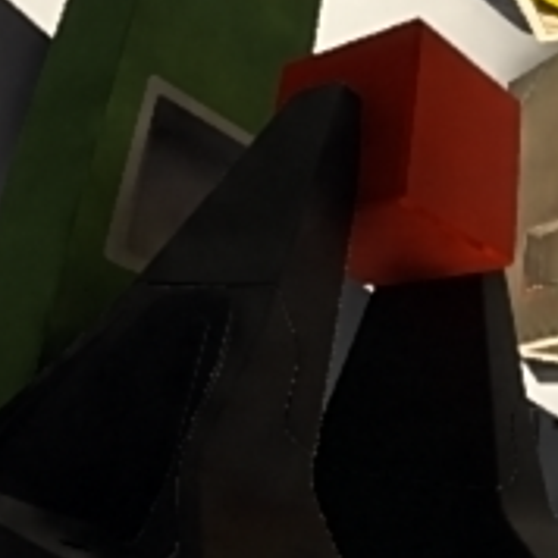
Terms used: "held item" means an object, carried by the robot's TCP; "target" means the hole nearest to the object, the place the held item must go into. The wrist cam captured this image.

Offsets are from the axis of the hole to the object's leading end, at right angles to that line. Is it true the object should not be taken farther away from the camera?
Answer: Yes

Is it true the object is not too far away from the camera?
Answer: No
